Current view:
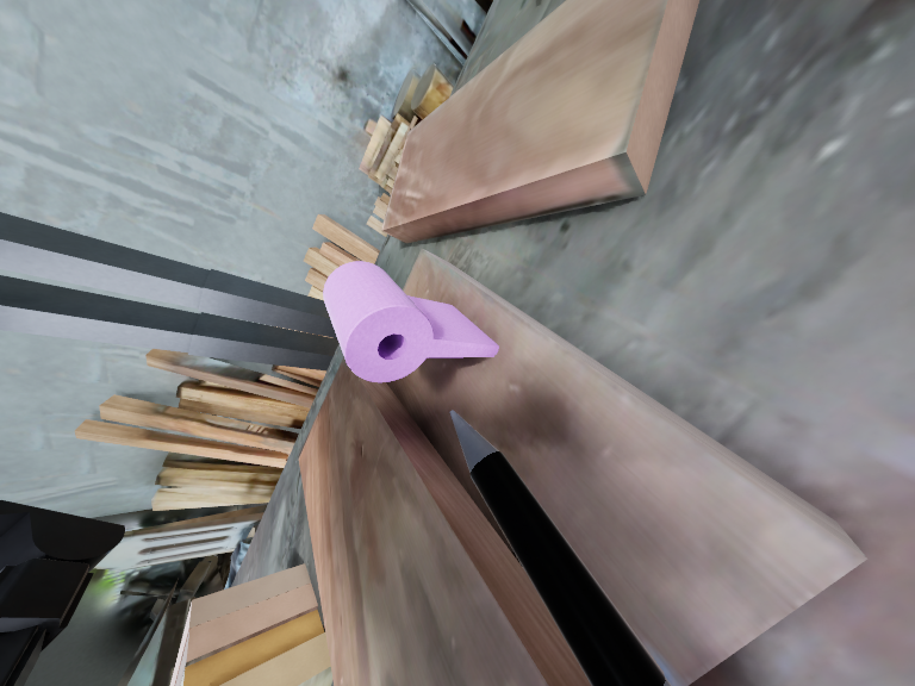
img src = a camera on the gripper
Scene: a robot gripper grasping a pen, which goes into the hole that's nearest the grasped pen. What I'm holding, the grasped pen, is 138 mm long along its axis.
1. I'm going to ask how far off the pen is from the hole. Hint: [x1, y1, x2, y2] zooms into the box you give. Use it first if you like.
[320, 210, 610, 500]
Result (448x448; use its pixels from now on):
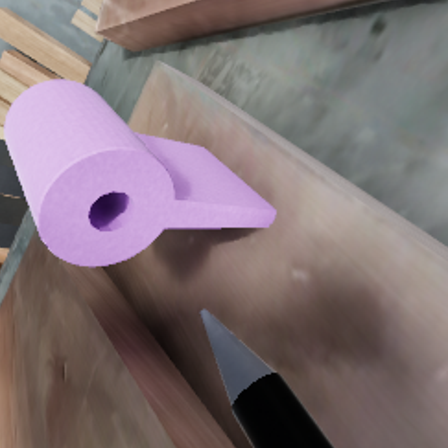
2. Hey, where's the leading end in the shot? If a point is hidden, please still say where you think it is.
(203, 311)
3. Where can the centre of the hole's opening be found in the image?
(112, 212)
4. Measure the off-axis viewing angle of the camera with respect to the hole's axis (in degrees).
38.4°
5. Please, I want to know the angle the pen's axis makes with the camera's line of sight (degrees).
59.1°
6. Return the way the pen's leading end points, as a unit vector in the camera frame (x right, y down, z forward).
[-0.49, -0.56, 0.66]
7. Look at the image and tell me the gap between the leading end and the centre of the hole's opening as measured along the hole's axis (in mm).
29 mm
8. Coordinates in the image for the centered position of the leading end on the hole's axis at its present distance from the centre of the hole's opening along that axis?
(178, 318)
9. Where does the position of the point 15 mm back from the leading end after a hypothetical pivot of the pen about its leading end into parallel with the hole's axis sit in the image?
(262, 397)
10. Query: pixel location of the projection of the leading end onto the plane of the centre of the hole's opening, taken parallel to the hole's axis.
(132, 209)
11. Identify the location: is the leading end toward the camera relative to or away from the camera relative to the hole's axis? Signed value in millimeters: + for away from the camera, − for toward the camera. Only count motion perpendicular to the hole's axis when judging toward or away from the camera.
2
